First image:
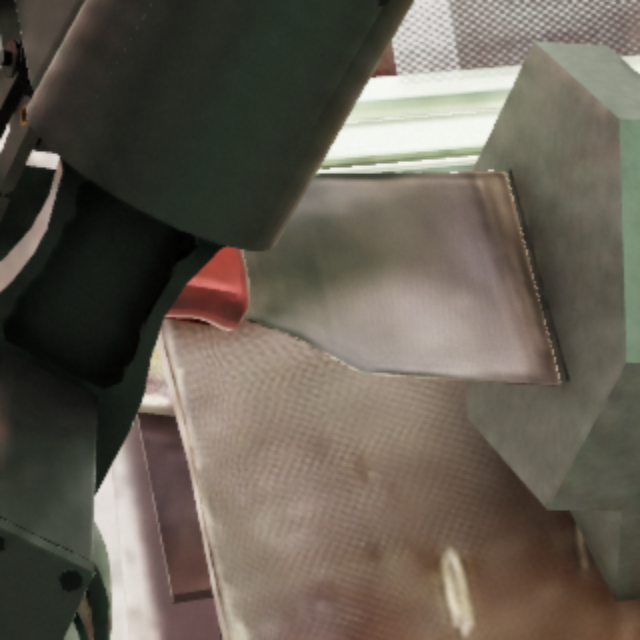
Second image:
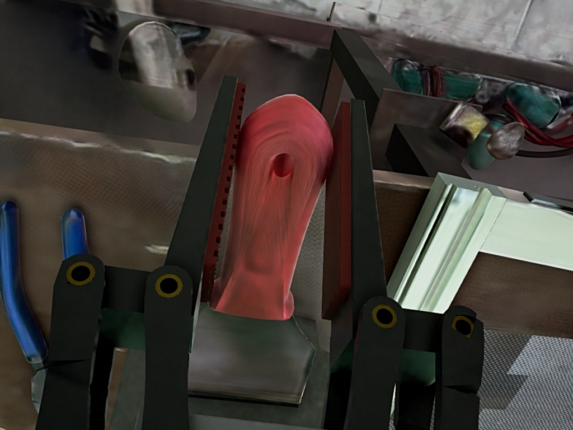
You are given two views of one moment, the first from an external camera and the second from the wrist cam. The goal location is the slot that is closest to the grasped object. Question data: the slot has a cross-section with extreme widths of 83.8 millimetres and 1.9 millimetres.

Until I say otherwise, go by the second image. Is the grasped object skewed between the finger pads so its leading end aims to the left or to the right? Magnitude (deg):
0 deg
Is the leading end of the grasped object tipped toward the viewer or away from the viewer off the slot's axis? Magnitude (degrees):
1 deg toward
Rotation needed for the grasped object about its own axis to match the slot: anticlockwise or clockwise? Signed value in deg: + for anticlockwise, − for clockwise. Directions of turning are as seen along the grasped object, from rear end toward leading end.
+2
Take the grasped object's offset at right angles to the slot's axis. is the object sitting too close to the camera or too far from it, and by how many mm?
too far from the camera, 2.9 mm
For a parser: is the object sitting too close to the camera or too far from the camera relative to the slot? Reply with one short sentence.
It is too far from the camera.
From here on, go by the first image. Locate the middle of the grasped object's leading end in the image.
(533, 277)
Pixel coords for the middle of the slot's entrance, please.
(538, 273)
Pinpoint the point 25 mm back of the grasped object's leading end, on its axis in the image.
(457, 275)
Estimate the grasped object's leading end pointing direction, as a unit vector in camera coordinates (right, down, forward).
[0.92, 0.02, 0.38]
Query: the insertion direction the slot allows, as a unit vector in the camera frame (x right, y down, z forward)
[0.92, 0.03, 0.39]
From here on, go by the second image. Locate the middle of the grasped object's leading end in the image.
(230, 394)
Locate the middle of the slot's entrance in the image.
(228, 399)
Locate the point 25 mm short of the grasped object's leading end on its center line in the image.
(234, 374)
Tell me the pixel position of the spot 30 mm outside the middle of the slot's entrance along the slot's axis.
(233, 376)
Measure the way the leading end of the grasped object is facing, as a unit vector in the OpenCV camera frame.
[-0.17, 0.67, 0.72]
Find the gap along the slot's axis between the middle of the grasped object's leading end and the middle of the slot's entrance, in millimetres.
0.6
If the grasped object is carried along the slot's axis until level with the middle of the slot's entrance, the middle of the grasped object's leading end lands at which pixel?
(230, 394)
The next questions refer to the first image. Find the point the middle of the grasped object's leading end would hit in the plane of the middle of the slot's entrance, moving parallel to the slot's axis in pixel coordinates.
(535, 277)
